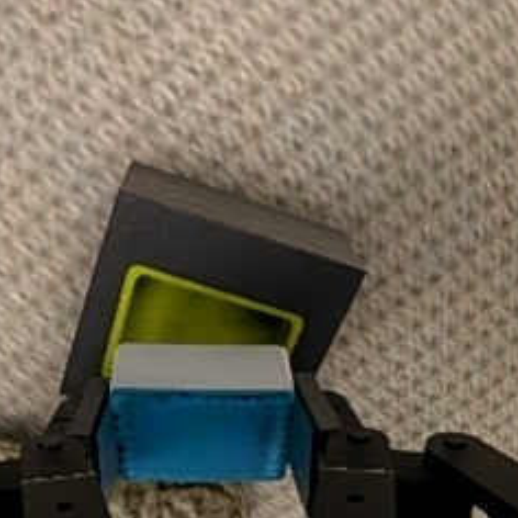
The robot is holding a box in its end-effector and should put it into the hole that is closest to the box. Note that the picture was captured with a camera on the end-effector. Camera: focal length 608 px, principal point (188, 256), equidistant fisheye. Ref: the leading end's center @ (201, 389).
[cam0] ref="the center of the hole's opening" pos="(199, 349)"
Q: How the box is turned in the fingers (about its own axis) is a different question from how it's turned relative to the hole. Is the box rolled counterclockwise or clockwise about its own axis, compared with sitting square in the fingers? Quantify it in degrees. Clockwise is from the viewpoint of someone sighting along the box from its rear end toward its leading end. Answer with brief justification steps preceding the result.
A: Across its leading end, its midline runs from (118, 387) to (282, 389)
Square in the fingers, that would run from (119, 390) to (283, 386)
So it's rolled about 2° clockwise
=> clockwise, 2°

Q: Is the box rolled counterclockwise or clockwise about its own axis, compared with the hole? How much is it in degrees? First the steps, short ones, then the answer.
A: Across its leading end, its midline runs from (118, 387) to (282, 389)
Matched to the hole, that would run from (121, 369) to (276, 407)
So it's rolled about 17° counterclockwise
=> counterclockwise, 17°

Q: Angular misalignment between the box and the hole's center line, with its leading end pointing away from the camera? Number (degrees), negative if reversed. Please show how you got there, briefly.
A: If it were straight, the box would be seen about 35° from end-on
It's seen about 42° from end-on
Its rear end leans 42 - 35 = 7° farther from the camera, so its leading end points closer to the camera
=> -7

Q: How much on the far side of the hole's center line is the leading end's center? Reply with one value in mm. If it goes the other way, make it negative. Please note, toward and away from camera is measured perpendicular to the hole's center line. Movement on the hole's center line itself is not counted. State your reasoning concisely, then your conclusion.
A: Leading end at (201, 389), hole at (199, 349)
Gap along the axis ≈ 15.4 mm
Pushed straight in, it lands at (201, 359)
Its miss has a component of 10.1 px farther from the camera
Scale that way ≈ 2.92 px/mm
Offset = 10.1 / 2.92 = 3.5 mm
=> 3.5
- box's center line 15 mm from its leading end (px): (202, 428)
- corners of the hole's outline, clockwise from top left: (138, 272), (299, 322), (253, 416), (105, 374)
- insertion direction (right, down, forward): [0.01, -0.38, 0.93]
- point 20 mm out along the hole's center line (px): (200, 388)
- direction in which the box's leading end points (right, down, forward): [-0.01, -0.49, 0.87]
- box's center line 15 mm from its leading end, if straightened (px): (201, 423)
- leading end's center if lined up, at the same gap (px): (200, 378)
